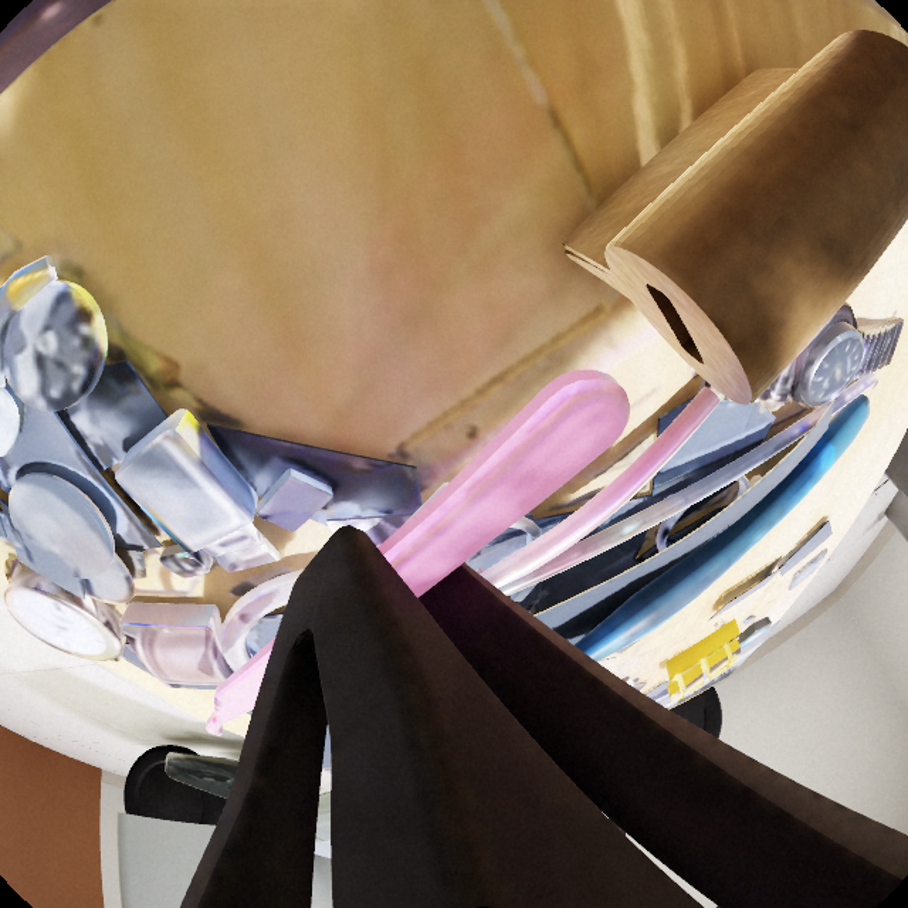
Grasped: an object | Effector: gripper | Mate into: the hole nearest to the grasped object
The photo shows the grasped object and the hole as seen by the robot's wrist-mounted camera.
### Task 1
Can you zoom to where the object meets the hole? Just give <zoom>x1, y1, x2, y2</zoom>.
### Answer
<zoom>310, 170, 750, 610</zoom>
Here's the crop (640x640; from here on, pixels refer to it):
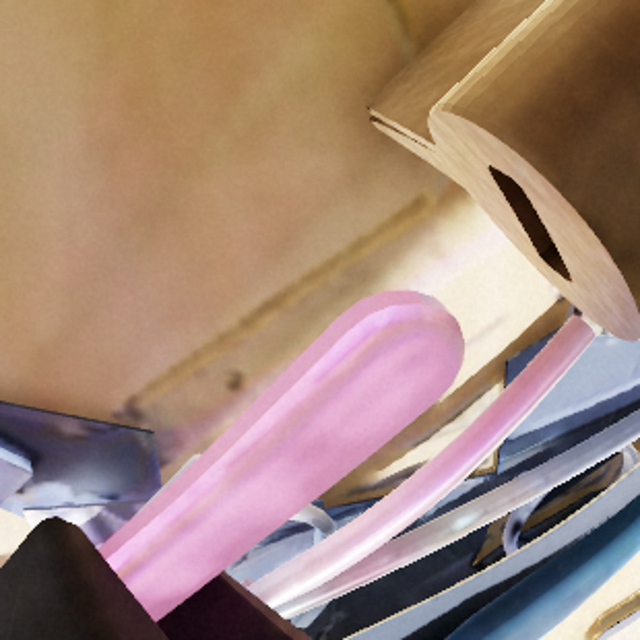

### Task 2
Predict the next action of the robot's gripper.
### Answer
Shift the object 2.9 mm to the far side. Then guide it straight in.

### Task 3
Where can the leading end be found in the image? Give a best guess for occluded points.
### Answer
(451,312)

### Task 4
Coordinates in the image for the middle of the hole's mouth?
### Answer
(533,227)

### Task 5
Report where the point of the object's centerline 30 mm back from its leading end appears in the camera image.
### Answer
(171,554)

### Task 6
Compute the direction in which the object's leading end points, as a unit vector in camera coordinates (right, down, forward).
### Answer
[0.68, -0.64, -0.36]

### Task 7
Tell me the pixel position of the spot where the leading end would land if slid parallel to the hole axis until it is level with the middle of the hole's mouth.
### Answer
(543,224)

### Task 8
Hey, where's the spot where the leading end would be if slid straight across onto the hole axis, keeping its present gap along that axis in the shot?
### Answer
(447,309)
